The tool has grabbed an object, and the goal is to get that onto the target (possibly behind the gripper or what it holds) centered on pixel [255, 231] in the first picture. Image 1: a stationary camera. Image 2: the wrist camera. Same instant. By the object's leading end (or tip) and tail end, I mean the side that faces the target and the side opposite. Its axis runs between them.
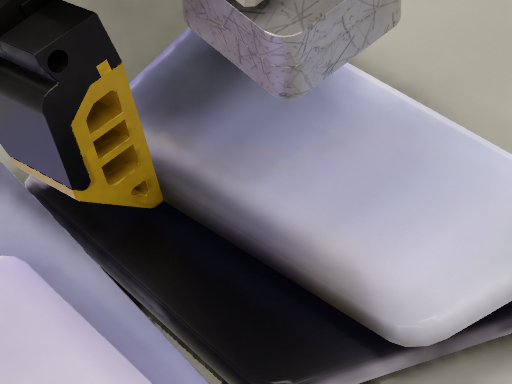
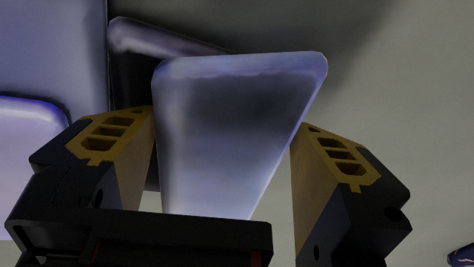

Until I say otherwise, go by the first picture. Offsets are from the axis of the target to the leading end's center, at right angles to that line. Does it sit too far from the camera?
Yes.
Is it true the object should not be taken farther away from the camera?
Yes
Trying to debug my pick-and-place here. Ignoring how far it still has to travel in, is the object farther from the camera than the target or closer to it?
Farther
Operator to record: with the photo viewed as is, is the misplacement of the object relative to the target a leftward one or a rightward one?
Rightward
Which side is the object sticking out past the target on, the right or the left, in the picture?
right
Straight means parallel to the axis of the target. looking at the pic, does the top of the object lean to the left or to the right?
left
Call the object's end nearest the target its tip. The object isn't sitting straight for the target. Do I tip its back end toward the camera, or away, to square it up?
Away
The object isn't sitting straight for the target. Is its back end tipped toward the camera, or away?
Toward
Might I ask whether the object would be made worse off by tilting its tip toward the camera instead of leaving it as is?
No
